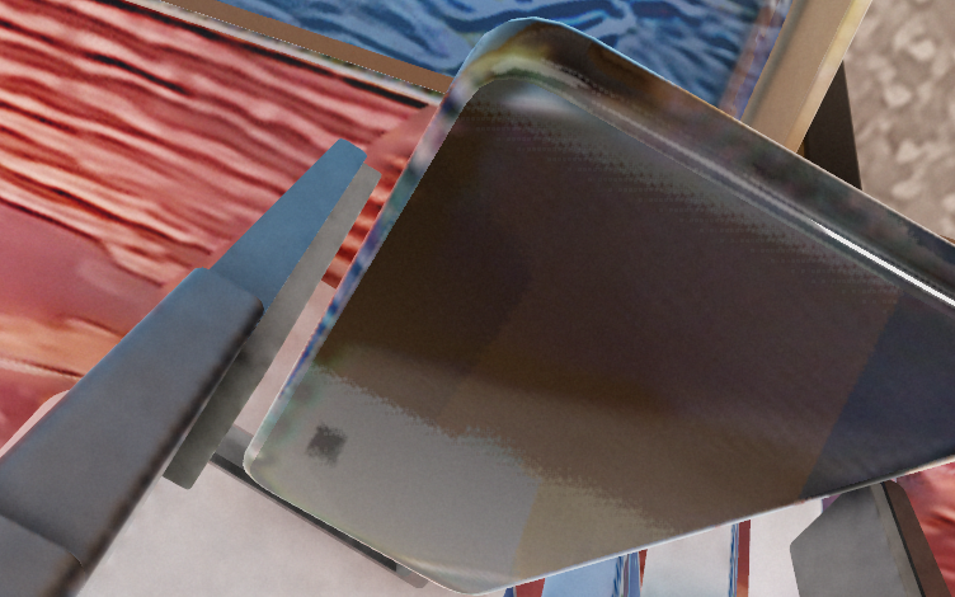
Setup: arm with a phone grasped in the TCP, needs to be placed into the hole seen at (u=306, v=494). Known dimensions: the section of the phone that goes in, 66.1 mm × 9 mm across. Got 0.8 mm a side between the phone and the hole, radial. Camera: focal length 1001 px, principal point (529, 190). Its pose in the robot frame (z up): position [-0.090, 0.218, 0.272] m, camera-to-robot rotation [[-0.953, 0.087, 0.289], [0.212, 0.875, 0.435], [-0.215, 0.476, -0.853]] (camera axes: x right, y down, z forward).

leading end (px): (360, 523)
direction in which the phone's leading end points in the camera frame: [-0.43, 0.47, 0.77]
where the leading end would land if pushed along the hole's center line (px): (334, 548)
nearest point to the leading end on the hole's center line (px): (330, 466)

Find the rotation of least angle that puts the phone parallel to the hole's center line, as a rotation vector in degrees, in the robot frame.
[3, -2, 2]

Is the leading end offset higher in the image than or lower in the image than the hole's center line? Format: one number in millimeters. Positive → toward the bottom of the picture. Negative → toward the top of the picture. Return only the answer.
12

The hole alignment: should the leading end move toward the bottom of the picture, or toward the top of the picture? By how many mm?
up, 12 mm

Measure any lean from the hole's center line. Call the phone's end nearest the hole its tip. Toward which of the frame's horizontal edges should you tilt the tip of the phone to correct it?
Toward the bottom edge

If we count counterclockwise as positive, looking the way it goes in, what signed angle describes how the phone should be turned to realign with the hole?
-3°

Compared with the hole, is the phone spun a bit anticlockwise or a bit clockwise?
anticlockwise

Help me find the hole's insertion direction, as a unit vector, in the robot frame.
[0.67, 0.69, -0.28]

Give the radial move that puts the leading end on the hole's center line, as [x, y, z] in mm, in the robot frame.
[7.8, -10.6, -7.8]
